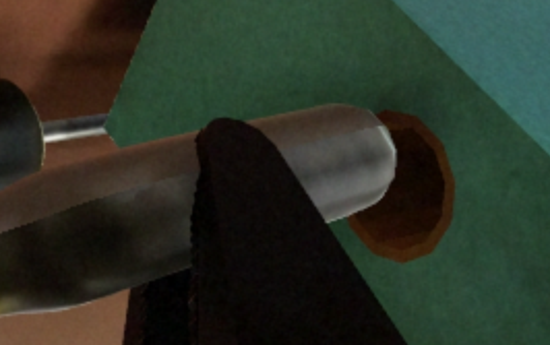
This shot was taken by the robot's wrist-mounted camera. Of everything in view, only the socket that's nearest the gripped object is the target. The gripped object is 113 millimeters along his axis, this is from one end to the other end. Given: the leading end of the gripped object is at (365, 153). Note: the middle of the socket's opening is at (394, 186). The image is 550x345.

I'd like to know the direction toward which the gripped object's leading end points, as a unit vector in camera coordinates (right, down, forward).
[0.62, -0.19, 0.76]
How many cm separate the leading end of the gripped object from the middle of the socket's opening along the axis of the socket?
0.50 cm
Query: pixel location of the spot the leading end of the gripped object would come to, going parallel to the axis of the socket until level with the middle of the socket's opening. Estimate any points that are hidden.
(393, 149)
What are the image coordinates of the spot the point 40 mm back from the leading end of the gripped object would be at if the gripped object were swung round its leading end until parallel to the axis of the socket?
(57, 196)
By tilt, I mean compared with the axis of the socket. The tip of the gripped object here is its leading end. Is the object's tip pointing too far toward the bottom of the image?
No
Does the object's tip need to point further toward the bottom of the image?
Yes
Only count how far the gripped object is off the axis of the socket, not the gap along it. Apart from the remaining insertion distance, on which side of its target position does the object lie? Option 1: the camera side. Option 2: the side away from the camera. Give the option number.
1
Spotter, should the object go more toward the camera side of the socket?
No
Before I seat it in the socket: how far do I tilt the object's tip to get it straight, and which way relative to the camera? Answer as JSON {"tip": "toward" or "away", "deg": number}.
{"tip": "toward", "deg": 2}
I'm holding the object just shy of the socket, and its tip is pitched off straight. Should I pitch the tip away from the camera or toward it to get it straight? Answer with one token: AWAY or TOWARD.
TOWARD
